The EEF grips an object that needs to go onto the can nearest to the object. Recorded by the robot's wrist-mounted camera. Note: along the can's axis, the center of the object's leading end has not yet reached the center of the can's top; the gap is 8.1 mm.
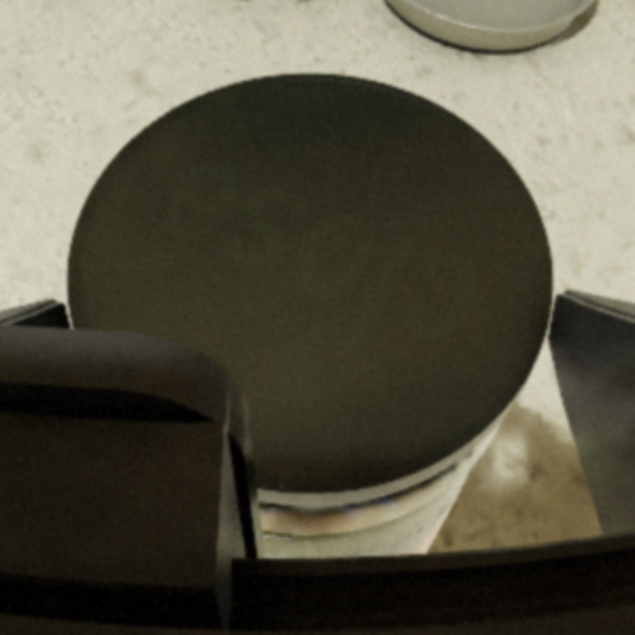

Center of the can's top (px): (304, 316)
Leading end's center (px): (310, 283)
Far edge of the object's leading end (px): (337, 100)
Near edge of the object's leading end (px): (274, 504)
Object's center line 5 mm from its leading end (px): (310, 270)
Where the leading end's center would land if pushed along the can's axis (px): (305, 309)
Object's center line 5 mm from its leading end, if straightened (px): (312, 266)

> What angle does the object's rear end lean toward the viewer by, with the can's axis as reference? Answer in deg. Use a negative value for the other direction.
+8

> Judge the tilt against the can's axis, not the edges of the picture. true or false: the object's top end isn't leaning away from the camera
true

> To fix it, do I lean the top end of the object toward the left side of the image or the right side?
Right side

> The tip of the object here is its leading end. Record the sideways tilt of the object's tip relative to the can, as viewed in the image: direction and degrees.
Right, 4°

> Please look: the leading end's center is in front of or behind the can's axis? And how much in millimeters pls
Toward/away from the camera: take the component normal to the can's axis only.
Behind, 2 mm

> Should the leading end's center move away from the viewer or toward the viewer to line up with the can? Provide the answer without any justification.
Toward
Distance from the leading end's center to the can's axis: 2 mm
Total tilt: 9°
